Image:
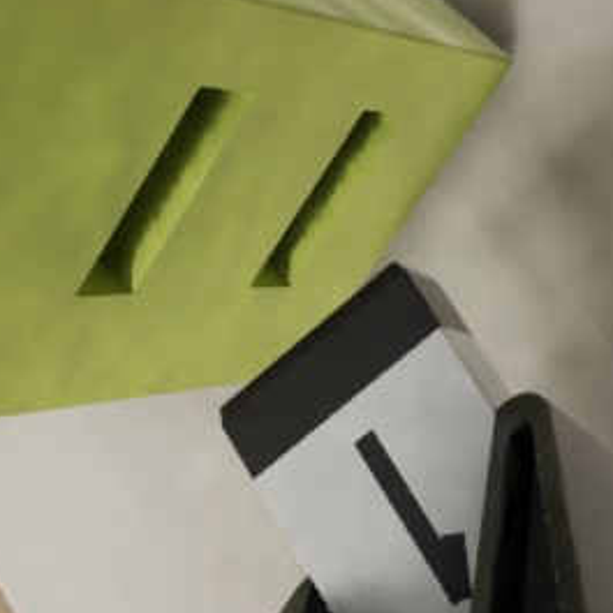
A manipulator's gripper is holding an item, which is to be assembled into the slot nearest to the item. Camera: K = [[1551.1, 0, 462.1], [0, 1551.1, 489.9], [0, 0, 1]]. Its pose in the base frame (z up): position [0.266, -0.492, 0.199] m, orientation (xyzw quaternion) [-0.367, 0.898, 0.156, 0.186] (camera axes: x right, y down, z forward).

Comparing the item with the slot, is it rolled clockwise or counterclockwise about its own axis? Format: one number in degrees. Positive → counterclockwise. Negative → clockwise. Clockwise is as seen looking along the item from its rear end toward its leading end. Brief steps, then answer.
Across its leading end, its midline runs from (232, 412) to (411, 262)
Matched to the slot, that would run from (243, 413) to (401, 259)
So it's rolled about 9° clockwise
Answer: -9
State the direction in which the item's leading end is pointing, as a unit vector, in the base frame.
[0.98, -0.14, -0.12]
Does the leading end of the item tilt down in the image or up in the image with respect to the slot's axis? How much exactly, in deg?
13 degrees up
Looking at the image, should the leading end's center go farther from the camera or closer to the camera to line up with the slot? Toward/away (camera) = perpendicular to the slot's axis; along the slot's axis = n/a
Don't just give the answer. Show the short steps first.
Leading end at (319, 339), slot at (164, 196)
Gap along the axis ≈ 25.9 mm
Pushed straight in, it lands at (158, 183)
Its miss has a component of 13.9 px closer to the camera
Scale that way ≈ 4.68 px/mm
Offset = 13.9 / 4.68 = 3.0 mm
Answer: farther
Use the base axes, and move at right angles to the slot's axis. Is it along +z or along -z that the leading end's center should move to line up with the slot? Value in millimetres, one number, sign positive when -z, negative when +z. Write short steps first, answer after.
Move down in the image ≈ 0.5 mm, along [-0.05, 0.91, 0.41]
Move farther from the camera ≈ 3.0 mm, along [-0.02, 0.41, -0.91]
z: 0.5 × 0.41 + 3.0 × -0.91 = -2.5 mm
Answer: 2.5
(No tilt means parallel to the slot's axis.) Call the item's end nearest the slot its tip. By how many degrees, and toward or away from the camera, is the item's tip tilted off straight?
2 degrees, away from the camera.
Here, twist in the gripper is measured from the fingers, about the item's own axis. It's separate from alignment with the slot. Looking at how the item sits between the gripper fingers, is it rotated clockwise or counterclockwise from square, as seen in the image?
Clockwise
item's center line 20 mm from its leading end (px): (417, 496)
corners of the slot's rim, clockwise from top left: (200, 85), (255, 94), (133, 294), (74, 296)
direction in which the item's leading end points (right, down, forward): [-0.52, -0.82, 0.26]
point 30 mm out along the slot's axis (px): (349, 375)
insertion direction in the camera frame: [-0.70, -0.68, 0.24]
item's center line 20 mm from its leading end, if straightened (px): (453, 468)
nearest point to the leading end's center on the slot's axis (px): (323, 350)
